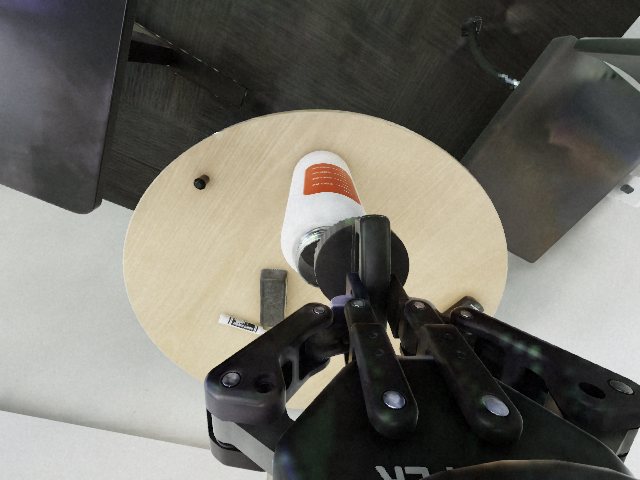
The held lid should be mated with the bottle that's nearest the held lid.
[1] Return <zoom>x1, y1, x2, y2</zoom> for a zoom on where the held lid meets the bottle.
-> <zoom>210, 140, 470, 400</zoom>
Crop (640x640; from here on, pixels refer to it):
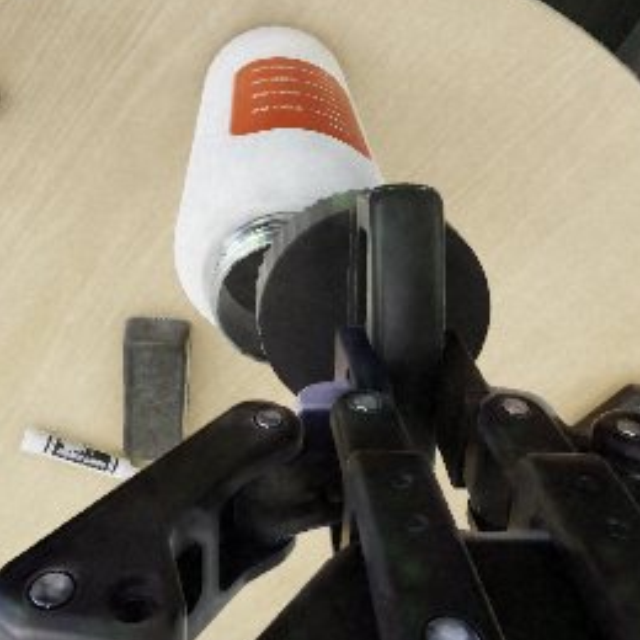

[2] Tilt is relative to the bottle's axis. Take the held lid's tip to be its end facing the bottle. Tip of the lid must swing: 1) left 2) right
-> 2

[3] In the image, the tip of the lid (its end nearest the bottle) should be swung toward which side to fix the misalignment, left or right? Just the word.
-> right

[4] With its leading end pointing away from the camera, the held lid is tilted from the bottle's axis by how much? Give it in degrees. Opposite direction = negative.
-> 14

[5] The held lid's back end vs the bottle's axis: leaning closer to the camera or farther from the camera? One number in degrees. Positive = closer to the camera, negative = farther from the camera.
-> 14

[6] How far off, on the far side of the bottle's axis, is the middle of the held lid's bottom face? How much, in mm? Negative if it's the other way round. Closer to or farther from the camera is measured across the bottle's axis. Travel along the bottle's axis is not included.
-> -14.5

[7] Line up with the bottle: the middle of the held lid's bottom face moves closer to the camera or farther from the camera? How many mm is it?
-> Farther, 14.5 mm

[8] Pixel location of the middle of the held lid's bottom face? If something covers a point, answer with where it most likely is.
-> (363, 292)

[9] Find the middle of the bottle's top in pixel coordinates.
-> (292, 307)

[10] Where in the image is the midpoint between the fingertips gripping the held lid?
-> (393, 362)

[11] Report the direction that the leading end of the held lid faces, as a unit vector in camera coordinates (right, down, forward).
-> [-0.02, -0.29, 0.96]

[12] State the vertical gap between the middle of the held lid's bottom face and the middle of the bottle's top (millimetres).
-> 17.7 mm

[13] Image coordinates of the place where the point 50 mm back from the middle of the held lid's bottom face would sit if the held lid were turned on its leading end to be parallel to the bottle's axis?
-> (390, 404)

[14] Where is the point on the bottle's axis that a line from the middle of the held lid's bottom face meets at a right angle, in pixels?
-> (294, 338)

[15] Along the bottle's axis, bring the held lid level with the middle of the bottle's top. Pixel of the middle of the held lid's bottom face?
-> (356, 263)

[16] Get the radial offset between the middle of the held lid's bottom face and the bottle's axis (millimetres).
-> 28.3 mm
